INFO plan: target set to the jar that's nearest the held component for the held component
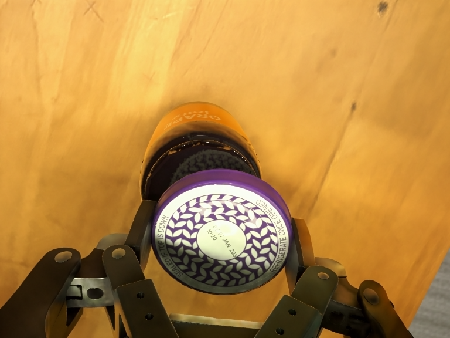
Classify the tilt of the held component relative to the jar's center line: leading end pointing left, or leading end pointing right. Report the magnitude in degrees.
right, 8°
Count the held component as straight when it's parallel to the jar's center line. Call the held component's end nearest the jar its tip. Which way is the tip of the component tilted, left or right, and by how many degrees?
Right, 8 degrees
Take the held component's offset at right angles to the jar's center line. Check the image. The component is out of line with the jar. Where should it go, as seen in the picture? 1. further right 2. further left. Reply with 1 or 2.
2
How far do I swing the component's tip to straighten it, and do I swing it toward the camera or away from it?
10°, away from the camera
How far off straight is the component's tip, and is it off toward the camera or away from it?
10°, toward the camera
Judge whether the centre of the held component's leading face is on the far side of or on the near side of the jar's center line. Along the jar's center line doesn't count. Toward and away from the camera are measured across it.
far side
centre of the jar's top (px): [203, 202]
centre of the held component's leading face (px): [222, 229]
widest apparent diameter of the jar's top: 117 px
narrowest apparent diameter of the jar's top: 108 px
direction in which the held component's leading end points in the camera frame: [0.04, -0.46, 0.89]
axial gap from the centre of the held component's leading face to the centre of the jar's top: 16 mm
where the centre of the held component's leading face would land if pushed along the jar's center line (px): [219, 216]
